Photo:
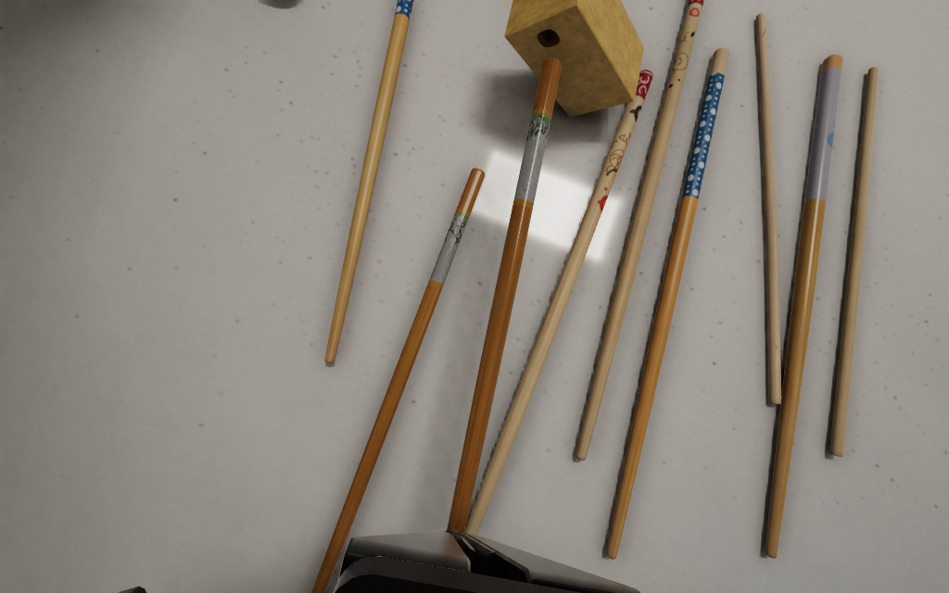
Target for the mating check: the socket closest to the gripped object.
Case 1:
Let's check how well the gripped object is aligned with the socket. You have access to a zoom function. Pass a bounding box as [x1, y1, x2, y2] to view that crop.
[460, 0, 590, 130]
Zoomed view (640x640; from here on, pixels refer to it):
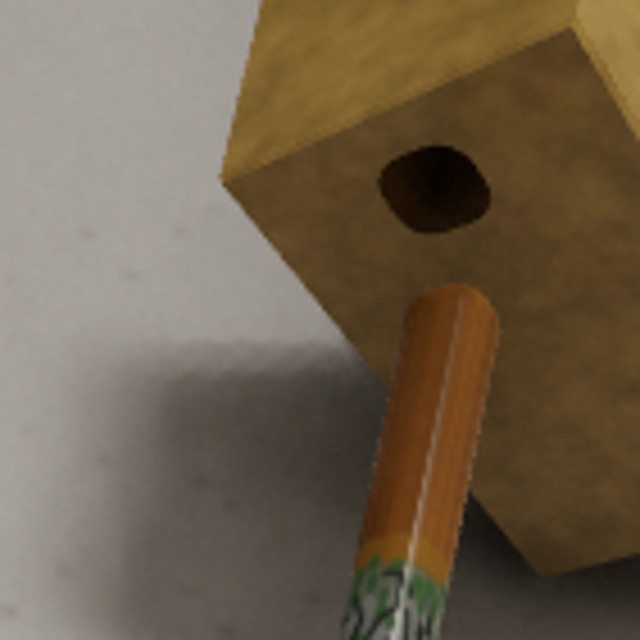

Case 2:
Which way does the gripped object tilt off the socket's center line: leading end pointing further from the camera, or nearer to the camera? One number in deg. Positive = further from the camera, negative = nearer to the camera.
-1

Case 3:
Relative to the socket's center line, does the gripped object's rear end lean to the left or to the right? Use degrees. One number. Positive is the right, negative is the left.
0

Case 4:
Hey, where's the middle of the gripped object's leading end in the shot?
(454, 312)

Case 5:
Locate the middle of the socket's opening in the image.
(434, 191)

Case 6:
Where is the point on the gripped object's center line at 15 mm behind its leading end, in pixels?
(418, 490)

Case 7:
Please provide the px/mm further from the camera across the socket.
10.2

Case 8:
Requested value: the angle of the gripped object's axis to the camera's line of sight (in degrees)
52

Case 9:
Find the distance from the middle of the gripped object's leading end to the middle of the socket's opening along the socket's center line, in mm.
10.2

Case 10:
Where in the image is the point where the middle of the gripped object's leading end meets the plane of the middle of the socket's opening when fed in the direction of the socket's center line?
(480, 195)
